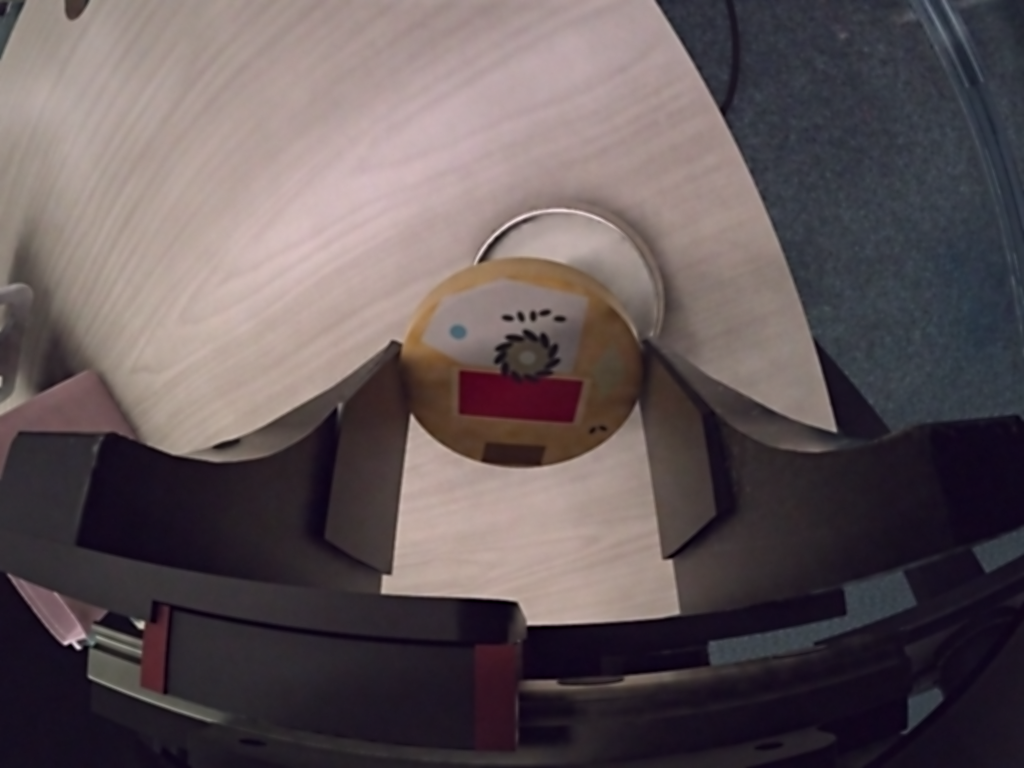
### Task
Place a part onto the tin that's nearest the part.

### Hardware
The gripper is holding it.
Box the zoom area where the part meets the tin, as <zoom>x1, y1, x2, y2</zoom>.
<zoom>310, 130, 770, 590</zoom>
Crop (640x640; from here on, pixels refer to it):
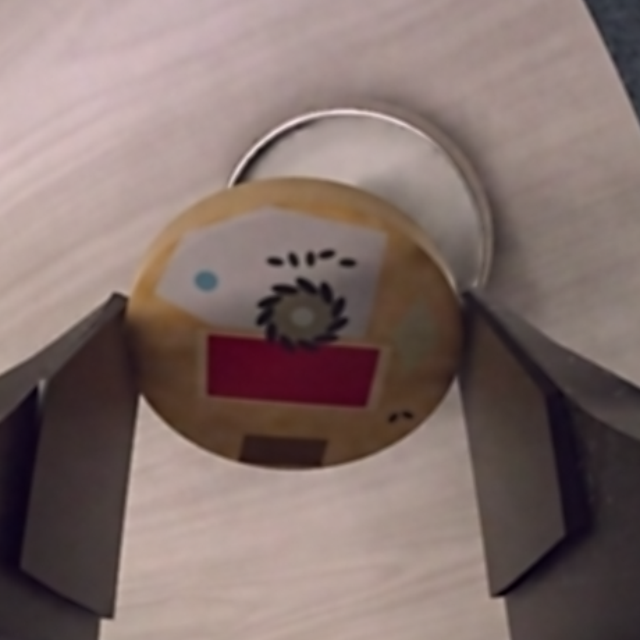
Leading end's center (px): [293, 328]
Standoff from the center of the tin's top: 27.1 mm
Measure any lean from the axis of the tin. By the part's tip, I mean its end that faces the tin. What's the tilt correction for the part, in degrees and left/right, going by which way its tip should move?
13° right
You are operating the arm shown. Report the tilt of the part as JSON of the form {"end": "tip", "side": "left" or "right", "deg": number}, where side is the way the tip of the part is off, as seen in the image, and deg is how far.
{"end": "tip", "side": "left", "deg": 13}
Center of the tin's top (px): [347, 246]
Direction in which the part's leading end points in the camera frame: [0.02, -0.62, 0.78]
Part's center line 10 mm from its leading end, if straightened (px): [281, 347]
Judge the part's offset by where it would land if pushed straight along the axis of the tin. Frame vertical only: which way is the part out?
Toward the bottom
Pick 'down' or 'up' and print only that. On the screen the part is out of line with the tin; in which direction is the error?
down
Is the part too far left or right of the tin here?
left
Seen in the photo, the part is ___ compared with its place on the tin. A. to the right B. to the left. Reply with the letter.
B
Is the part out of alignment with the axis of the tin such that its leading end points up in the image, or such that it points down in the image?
Up
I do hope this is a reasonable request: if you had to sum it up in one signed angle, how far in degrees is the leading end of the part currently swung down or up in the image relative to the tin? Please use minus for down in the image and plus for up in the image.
+14°
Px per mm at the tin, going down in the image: 4.0
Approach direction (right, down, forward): [0.26, -0.40, 0.88]
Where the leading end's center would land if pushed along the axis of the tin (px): [320, 288]
